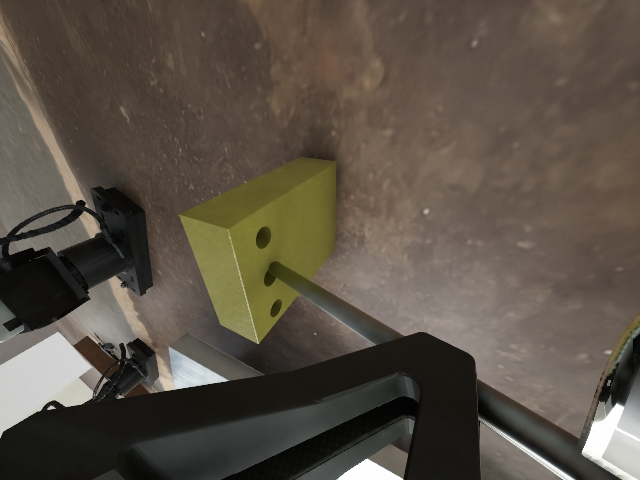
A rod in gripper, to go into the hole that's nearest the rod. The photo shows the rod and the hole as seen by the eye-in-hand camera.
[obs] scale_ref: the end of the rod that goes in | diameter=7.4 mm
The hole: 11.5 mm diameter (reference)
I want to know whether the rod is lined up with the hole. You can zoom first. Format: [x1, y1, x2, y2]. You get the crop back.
[230, 210, 330, 310]
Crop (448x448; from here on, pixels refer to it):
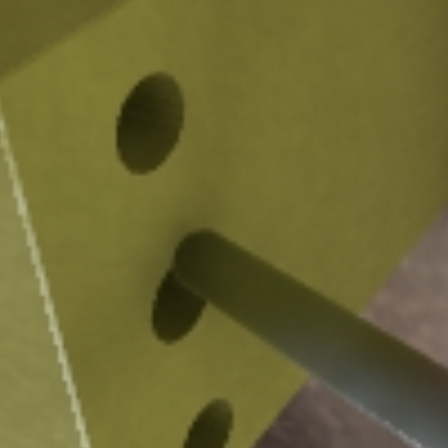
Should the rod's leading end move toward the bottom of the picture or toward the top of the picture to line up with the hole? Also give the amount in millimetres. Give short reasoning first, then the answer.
Leading end at [196, 256], hole at [182, 297]
Gap along the axis ≈ 1.5 mm
Pushed straight in, it lands at [186, 253]
Its miss has a component of 43.7 px toward the top of the picture
Scale that way ≈ 8.38 px/mm
Offset = 43.7 / 8.38 = 5.2 mm
Answer: 5.2 mm down
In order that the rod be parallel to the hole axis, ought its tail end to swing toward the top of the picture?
yes
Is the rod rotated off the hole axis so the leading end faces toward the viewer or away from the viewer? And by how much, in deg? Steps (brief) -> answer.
If it were straight, the rod would be seen about 58° from end-on
It's seen about 32° from end-on
Its tail end leans 58 - 32 = 26° toward the viewer, so its leading end points away from the viewer
Answer: 26° away
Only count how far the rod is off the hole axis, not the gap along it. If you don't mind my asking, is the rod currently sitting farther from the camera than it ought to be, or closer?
closer
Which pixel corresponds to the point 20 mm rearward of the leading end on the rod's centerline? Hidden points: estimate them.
[280, 310]
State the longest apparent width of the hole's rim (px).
97
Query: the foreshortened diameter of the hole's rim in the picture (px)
50
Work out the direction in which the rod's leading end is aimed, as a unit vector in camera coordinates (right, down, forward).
[-0.59, -0.20, 0.78]
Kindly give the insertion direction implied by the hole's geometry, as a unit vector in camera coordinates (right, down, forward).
[-0.88, -0.24, 0.40]
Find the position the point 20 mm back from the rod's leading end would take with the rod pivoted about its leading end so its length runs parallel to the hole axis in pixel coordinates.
[340, 306]
